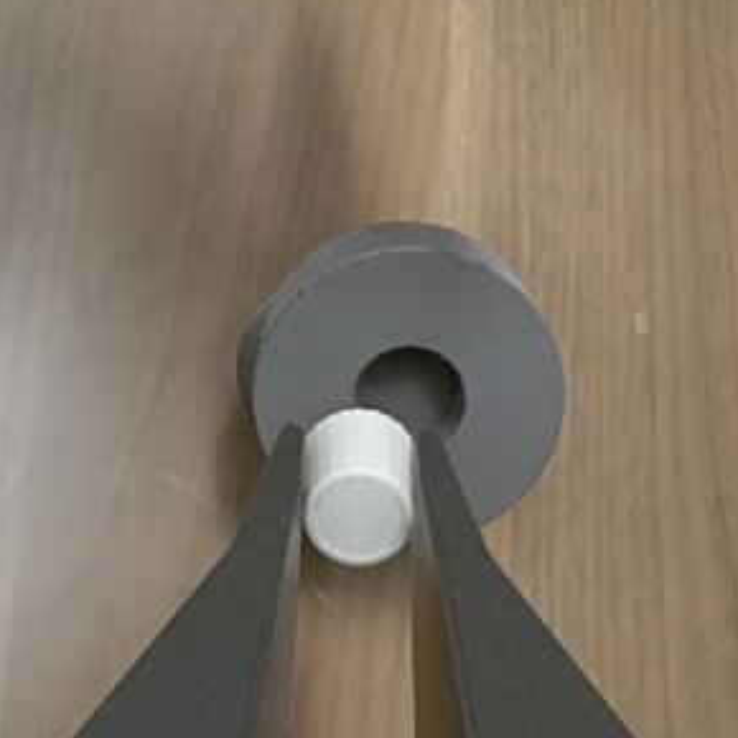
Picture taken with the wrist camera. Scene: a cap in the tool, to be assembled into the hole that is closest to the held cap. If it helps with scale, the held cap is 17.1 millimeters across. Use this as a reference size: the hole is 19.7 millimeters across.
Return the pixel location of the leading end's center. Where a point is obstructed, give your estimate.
(358, 462)

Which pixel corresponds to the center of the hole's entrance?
(409, 401)

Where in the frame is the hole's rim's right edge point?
(466, 394)

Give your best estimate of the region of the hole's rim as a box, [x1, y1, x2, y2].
[351, 345, 466, 455]

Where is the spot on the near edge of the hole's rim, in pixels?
(403, 346)

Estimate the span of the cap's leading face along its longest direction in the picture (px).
119

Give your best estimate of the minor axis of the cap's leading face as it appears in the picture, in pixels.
107

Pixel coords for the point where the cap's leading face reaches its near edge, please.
(351, 407)

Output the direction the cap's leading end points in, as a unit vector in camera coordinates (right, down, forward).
[0.00, -0.31, 0.95]

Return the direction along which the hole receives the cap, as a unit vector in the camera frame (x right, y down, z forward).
[-0.02, -0.23, 0.97]

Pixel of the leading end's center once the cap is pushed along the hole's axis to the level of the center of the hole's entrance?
(355, 388)

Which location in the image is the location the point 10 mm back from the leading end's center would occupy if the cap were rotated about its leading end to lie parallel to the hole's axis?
(359, 488)

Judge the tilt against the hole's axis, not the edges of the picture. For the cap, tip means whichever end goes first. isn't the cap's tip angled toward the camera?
yes

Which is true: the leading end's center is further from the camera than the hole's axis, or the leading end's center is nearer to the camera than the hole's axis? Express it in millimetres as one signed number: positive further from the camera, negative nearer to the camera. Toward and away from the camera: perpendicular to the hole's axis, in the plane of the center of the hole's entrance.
-3

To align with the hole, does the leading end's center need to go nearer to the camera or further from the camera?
Further

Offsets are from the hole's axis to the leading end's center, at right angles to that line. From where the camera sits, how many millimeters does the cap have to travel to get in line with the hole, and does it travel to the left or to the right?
9 mm, to the right

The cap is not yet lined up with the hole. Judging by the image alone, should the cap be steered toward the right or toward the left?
Toward the right
